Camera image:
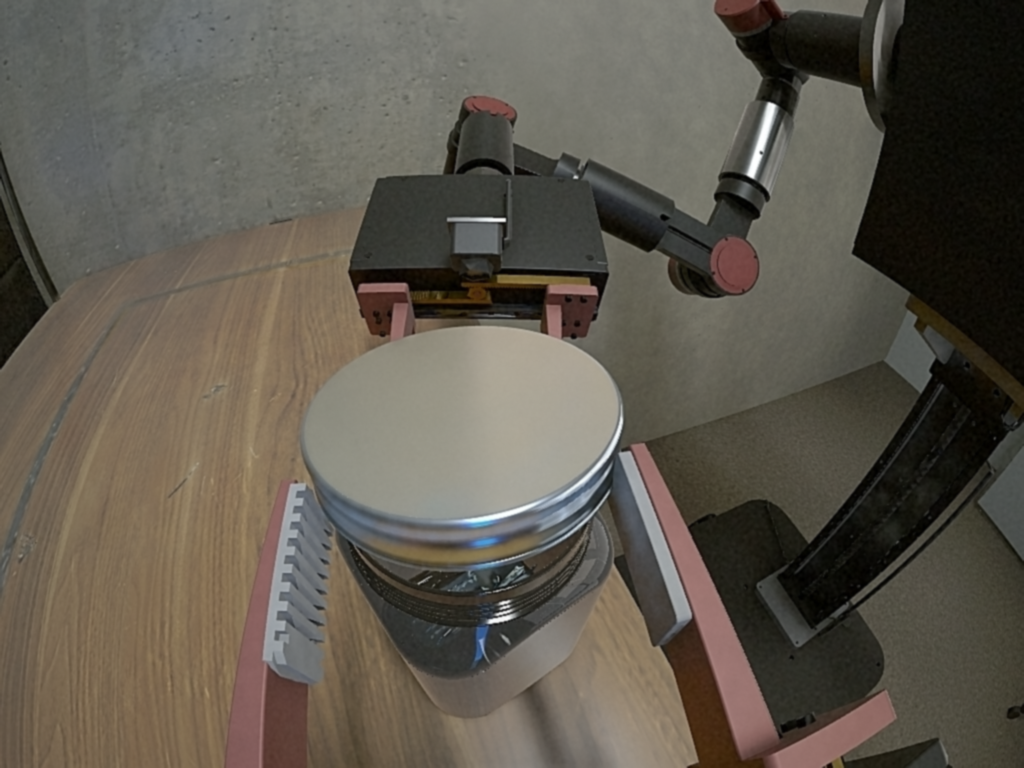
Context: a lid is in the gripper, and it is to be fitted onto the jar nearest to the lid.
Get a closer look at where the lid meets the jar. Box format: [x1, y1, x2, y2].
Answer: [220, 230, 640, 650]
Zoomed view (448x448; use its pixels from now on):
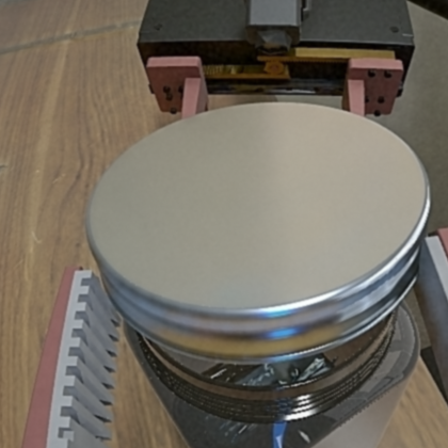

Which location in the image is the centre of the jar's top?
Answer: [262, 262]

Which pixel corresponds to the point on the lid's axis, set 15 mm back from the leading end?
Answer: [254, 180]

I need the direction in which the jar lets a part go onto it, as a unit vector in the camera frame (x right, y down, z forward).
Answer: [-0.03, 0.77, 0.63]

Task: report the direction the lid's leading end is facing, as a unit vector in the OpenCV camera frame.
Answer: [0.04, 0.84, 0.55]

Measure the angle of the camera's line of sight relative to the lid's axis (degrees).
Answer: 49.6 deg

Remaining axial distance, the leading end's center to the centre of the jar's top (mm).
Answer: 14.0 mm

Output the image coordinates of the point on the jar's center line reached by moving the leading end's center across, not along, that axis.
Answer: [259, 228]

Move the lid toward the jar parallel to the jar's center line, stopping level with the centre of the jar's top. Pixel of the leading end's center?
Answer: [263, 263]

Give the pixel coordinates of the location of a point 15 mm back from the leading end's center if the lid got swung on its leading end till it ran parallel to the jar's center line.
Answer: [258, 185]

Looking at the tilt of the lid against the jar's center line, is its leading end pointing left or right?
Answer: right

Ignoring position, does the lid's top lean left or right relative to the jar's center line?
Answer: left

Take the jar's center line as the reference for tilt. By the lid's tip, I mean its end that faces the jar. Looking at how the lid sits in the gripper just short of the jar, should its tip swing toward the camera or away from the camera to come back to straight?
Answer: Its tip should swing 6.7° away from the camera.

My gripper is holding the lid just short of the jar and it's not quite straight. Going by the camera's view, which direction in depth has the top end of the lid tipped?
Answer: Away from the camera
